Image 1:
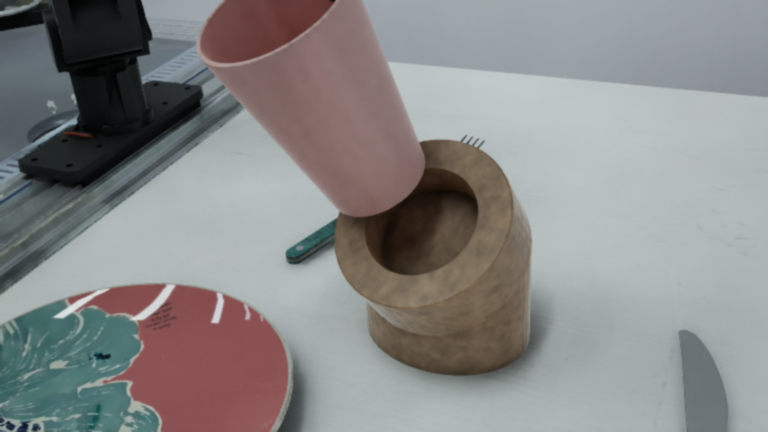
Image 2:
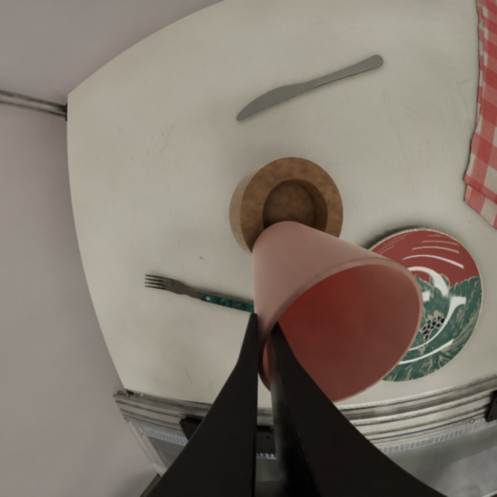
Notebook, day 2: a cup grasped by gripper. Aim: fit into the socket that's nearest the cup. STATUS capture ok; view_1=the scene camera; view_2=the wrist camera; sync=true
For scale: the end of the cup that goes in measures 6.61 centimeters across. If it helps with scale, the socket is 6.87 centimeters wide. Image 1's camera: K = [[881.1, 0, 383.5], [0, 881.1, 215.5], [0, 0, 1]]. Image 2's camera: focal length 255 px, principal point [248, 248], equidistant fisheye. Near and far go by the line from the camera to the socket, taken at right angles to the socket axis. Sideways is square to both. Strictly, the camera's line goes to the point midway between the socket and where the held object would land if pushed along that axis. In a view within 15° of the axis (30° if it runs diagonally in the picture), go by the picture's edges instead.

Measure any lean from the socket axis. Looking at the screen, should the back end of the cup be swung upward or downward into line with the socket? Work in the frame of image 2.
upward
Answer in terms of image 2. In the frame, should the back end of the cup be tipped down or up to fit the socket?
up
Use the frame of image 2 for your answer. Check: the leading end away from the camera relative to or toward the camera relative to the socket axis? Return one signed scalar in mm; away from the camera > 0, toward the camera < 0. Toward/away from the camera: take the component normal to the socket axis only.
-6.4
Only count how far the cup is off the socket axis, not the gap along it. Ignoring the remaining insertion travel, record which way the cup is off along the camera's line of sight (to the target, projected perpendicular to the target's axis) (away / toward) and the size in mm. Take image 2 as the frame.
Toward, 6.4 mm
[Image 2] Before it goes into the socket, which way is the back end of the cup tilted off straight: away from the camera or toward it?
The back end is tilted 9° toward the camera.
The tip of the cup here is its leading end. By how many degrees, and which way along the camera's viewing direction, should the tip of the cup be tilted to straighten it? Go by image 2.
9° toward the camera
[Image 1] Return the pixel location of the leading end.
[378, 178]
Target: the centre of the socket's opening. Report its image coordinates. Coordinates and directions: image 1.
[420, 220]
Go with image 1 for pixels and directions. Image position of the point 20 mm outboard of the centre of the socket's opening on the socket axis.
[407, 203]
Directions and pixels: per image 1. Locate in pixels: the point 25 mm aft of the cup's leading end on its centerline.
[360, 149]
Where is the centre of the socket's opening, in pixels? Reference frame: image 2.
[297, 215]
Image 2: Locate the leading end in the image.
[285, 254]
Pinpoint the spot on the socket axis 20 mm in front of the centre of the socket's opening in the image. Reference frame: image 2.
[308, 216]
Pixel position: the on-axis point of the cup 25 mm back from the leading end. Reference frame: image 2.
[293, 264]
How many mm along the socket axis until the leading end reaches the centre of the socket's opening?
7.5 mm
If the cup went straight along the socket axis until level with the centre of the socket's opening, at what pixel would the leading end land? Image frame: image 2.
[282, 252]
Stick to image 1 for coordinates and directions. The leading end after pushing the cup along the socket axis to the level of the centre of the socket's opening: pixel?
[383, 185]
